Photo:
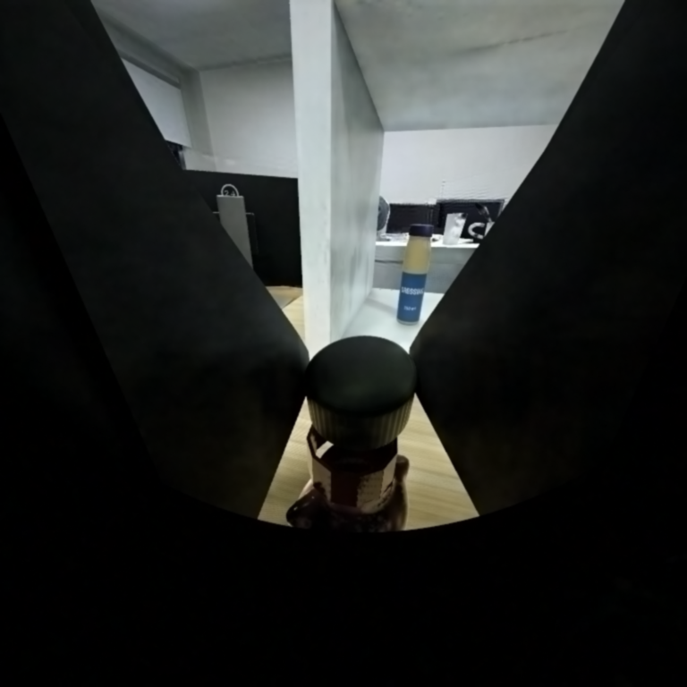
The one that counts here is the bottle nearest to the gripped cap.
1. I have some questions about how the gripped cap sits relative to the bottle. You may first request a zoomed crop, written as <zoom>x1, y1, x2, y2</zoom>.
<zoom>260, 330, 450, 520</zoom>
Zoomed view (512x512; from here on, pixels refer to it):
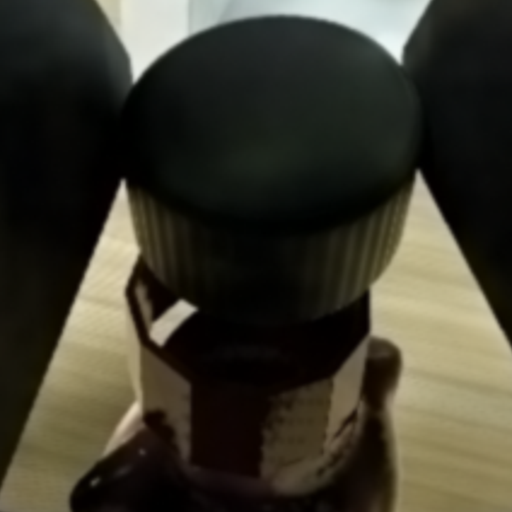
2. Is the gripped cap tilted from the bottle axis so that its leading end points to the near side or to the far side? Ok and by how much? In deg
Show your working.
Leading end at (267, 195)
20 mm back along its center line: (266, 99)
If it were straight, that would be at (276, 72)
The difference has a component of 22.1 px to the near side
At about 4.05 px/mm, that's 22.1 / 4.05 = 5.5 mm
Its upper end leans asin(5.5 / 20) = 16° that way, so its leading end points to the far side
Final answer: Far side, 16°
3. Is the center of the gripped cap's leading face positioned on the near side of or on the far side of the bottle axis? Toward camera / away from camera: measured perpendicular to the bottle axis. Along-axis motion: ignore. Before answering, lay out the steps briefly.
Leading end at (267, 195), bottle at (248, 284)
Gap along the axis ≈ 9.3 mm
Pushed straight on, it lands at (264, 245)
Its miss has a component of 40.5 px to the far side
Scale that way ≈ 5.18 px/mm
Offset = 40.5 / 5.18 = 7.8 mm
Final answer: Far side
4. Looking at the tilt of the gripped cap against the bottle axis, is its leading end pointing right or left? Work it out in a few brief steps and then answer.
Leading end at (267, 195)
20 mm back along its center line: (266, 99)
If it were straight, that would be at (276, 72)
The difference has a component of 8.3 px left
At about 7.97 px/mm, that's 8.3 / 7.97 = 1.0 mm
Its upper end leans asin(1.0 / 20) = 3° that way, so its leading end points right
Final answer: Right
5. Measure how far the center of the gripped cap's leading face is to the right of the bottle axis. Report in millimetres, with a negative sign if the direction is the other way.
1.9
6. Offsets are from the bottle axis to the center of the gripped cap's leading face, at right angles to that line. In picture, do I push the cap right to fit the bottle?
No
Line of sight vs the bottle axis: 44°
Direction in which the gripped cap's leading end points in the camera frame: [0.05, 0.74, 0.67]
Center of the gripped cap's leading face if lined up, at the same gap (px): (251, 232)
